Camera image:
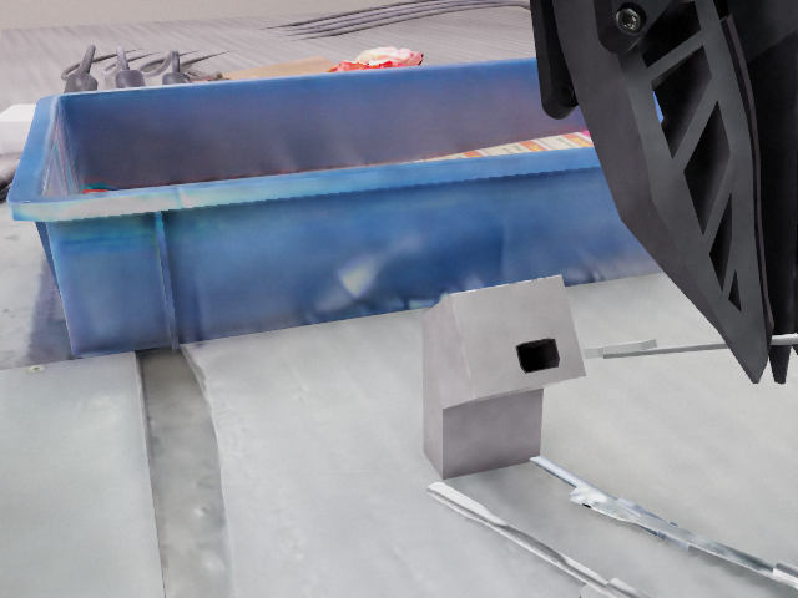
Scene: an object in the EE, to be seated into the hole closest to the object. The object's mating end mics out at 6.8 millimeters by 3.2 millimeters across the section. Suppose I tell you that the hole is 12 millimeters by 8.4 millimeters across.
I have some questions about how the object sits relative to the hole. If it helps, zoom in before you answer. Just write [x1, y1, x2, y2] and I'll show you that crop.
[480, 230, 670, 420]
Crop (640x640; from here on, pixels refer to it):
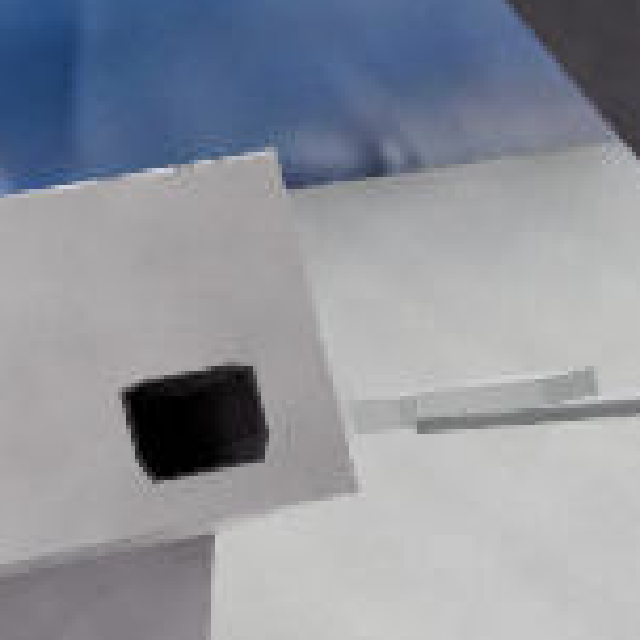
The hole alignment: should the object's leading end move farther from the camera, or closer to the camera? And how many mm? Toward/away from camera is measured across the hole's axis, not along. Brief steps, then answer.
Leading end at (373, 413), hole at (197, 422)
Gap along the axis ≈ 27.2 mm
Pushed straight in, it lands at (245, 456)
Its miss has a component of 33.4 px farther from the camera
Scale that way ≈ 10.23 px/mm
Offset = 33.4 / 10.23 = 3.3 mm
=> closer, 3.3 mm
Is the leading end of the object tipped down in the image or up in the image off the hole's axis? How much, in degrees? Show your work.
Leading end at (373, 413)
30 mm back along its center line: (564, 394)
If it were straight, that would be at (550, 354)
The difference has a component of 42.8 px down in the image
At about 14.01 px/mm, that's 42.8 / 14.01 = 3.1 mm
Its rear end leans asin(3.1 / 30) = 6° that way, so its leading end points up in the image
=> up, 6°
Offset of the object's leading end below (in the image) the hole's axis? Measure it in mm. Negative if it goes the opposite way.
+4.4
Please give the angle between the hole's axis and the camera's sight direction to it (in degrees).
23°
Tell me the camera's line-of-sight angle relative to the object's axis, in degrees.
27°
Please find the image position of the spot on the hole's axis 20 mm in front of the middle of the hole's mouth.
(284, 388)
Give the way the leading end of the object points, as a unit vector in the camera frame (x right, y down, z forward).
[-0.25, 0.10, 0.96]
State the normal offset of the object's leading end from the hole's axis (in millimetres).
5.5 mm
